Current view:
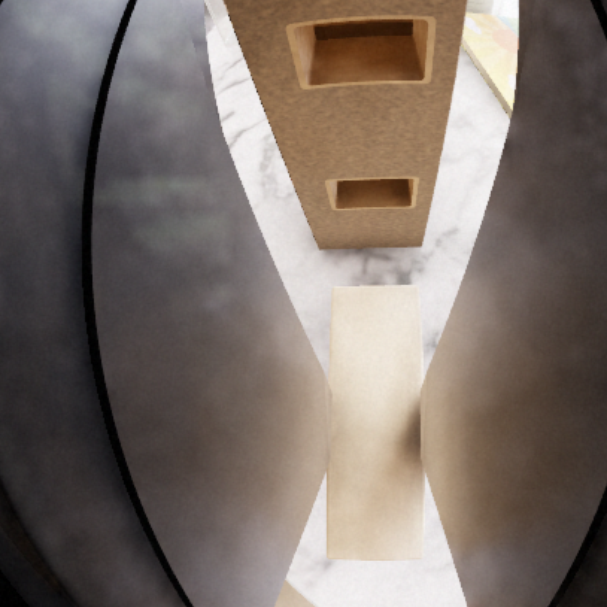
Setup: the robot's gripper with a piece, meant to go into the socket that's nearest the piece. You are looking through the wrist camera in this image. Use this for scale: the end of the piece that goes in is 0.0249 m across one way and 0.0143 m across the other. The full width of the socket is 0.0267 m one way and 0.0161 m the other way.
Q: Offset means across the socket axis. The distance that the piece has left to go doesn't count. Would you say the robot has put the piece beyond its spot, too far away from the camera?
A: Yes
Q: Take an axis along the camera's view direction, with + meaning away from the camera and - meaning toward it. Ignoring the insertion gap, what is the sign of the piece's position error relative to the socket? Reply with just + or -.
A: +
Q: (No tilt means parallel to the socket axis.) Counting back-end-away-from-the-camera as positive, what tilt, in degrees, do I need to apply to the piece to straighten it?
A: 4 degrees
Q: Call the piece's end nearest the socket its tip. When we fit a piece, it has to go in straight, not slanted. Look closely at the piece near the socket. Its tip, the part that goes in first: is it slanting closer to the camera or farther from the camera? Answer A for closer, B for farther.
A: B
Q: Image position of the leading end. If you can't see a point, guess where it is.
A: (375, 294)
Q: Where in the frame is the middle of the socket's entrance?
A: (372, 194)
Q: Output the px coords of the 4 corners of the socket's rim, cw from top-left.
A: (329, 181), (414, 178), (410, 206), (336, 208)
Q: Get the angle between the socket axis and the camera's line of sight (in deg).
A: 54
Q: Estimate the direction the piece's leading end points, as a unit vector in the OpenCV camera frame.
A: [0.01, -0.93, 0.37]
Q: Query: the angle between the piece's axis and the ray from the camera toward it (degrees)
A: 68
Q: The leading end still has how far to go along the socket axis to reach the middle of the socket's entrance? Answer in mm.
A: 34.1 mm
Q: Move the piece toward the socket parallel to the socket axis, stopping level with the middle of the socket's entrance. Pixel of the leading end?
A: (373, 200)
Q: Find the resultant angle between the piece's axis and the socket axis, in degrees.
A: 4
